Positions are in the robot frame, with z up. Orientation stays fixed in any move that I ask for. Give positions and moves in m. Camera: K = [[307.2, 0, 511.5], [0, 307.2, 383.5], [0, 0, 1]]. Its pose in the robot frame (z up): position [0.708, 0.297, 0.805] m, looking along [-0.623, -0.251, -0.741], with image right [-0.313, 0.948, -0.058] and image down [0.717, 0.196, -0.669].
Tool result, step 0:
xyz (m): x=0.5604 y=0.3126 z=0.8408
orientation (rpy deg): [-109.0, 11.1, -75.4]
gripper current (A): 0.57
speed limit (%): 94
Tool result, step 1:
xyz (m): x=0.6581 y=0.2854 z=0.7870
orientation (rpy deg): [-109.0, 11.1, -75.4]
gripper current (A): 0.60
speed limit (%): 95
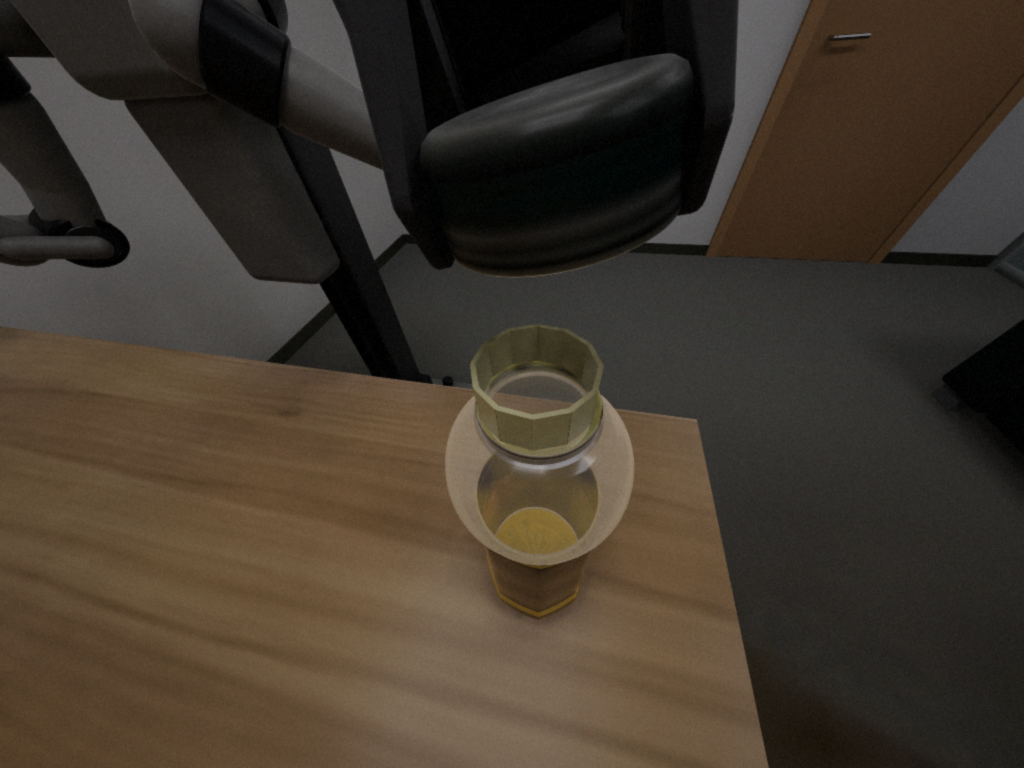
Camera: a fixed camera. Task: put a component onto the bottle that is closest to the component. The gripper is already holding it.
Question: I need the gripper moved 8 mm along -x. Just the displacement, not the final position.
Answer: x=-0.0080 y=0.0000 z=0.0000
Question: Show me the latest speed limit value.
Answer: 95%
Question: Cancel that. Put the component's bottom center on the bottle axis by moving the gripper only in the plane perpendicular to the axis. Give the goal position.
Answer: x=0.6620 y=0.2821 z=0.7870
